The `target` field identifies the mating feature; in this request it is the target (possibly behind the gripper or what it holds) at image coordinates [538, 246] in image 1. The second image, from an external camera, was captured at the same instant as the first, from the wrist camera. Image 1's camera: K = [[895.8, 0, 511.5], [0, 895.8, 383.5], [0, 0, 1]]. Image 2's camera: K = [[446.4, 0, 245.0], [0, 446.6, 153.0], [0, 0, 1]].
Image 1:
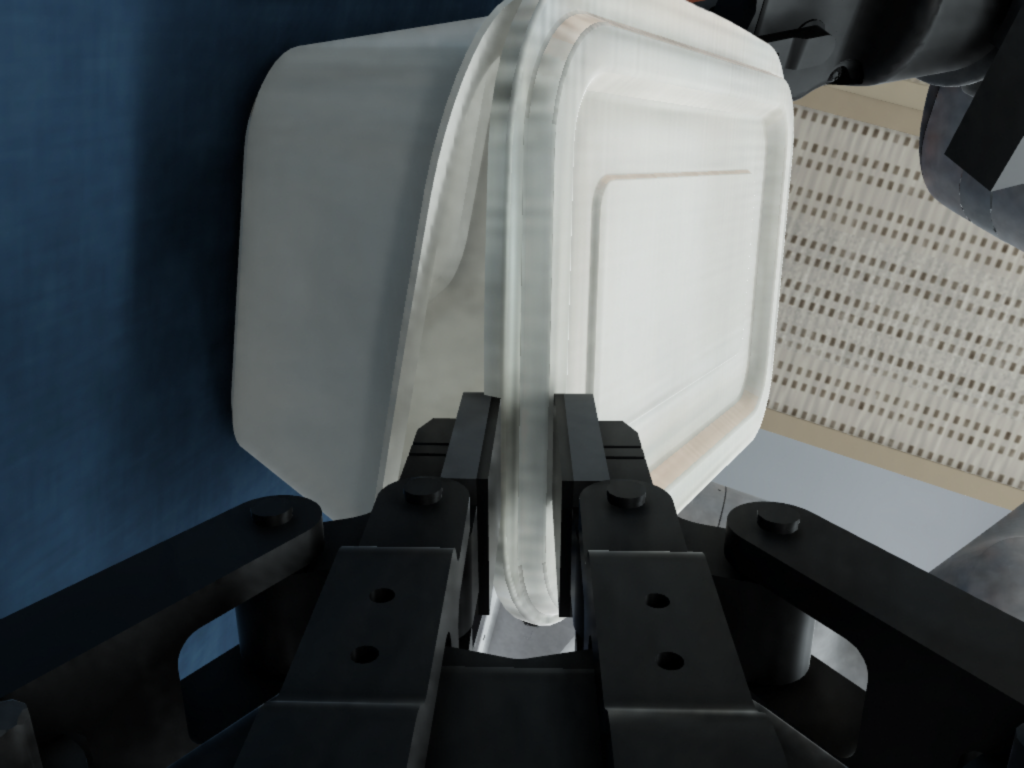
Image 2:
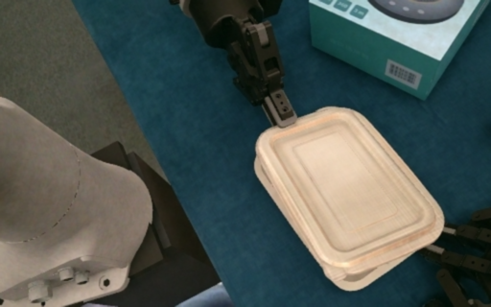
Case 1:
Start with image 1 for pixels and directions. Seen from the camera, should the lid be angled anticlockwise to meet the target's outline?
Yes
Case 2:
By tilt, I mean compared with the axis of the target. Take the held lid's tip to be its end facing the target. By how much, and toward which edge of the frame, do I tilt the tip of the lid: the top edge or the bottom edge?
11° toward the top edge
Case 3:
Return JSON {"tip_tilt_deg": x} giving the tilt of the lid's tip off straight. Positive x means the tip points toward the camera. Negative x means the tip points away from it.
{"tip_tilt_deg": -17}
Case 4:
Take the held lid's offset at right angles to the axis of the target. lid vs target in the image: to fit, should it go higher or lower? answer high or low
low
